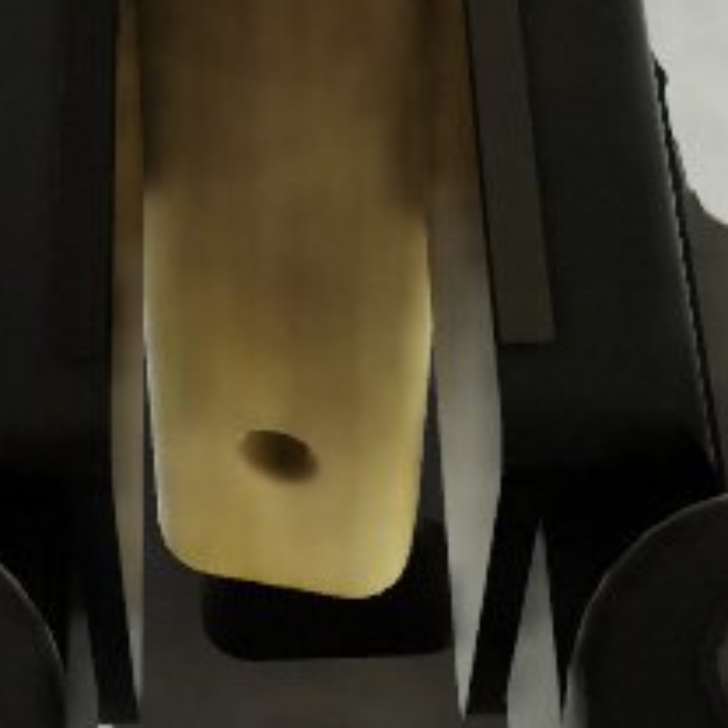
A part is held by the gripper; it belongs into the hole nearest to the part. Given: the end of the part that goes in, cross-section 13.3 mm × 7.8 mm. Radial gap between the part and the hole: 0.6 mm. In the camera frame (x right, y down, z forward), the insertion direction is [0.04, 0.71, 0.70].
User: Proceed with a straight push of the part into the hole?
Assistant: Not yet. Turn the part 14° anticlockwise, as seen from its tail end. Move the part 2.4 mm to the right. Then guide it straight in.
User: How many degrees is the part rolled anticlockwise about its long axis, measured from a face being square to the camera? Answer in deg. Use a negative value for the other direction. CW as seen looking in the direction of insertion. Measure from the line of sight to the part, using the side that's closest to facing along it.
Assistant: -10
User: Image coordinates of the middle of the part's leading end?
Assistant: (288, 541)
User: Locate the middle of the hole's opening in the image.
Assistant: (333, 586)
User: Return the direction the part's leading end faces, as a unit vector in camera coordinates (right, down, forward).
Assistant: [0.04, 0.71, 0.70]
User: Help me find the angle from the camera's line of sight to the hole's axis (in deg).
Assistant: 33°
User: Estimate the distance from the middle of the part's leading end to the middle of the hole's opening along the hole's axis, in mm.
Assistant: 4.7 mm
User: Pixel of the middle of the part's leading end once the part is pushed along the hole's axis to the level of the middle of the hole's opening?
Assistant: (288, 590)
